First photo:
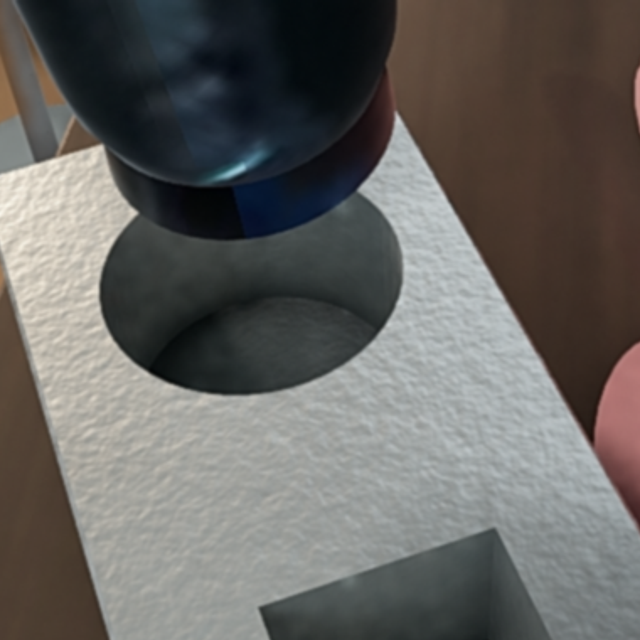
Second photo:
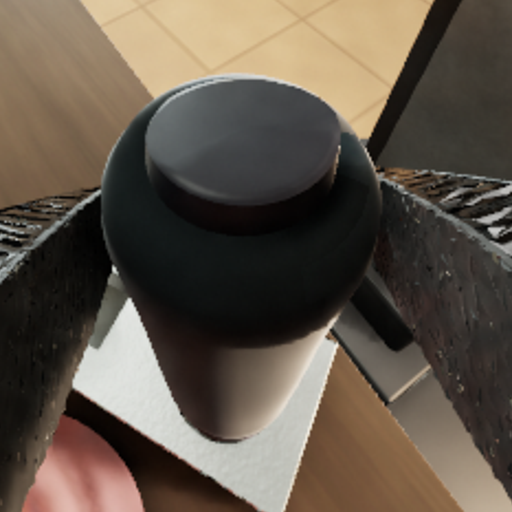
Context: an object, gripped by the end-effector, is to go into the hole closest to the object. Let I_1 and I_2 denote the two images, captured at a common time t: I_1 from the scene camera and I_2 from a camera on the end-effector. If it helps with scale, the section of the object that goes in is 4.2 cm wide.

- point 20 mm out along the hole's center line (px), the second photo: (227, 369)
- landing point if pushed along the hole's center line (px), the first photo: (269, 257)
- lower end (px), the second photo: (228, 380)

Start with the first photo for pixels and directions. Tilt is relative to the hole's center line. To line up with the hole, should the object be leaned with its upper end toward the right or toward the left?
Its upper end should be leaned toward the right.

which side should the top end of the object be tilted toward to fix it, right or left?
right
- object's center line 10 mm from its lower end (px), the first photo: (234, 71)
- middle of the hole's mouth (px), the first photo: (250, 274)
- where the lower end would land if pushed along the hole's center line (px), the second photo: (226, 390)
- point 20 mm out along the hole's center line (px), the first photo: (232, 167)
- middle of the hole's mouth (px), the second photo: (225, 378)

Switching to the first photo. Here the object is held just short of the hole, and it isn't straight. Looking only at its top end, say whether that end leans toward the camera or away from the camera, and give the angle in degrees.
Toward the camera, 5°

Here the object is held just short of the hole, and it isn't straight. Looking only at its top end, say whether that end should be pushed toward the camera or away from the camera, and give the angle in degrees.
Away from the camera, 5°

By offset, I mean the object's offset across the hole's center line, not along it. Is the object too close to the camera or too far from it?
Too far

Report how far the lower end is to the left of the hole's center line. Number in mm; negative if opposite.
-3.1
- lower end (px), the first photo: (250, 129)
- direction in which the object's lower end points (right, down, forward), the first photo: [0.17, 0.47, 0.86]
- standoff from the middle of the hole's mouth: 23.5 mm

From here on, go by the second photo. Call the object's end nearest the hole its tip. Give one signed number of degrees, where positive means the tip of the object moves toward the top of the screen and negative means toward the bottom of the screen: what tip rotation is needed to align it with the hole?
7

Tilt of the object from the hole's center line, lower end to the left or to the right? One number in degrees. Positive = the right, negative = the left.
1
